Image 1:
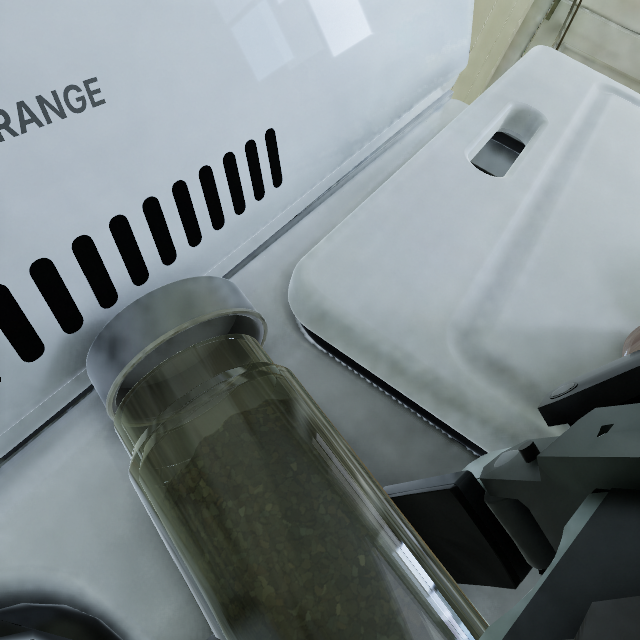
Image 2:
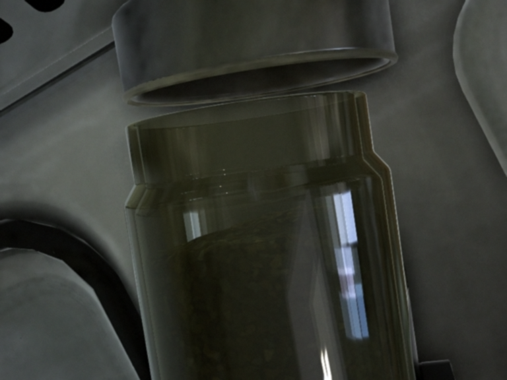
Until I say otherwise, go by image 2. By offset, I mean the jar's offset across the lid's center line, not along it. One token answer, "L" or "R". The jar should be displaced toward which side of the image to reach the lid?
R
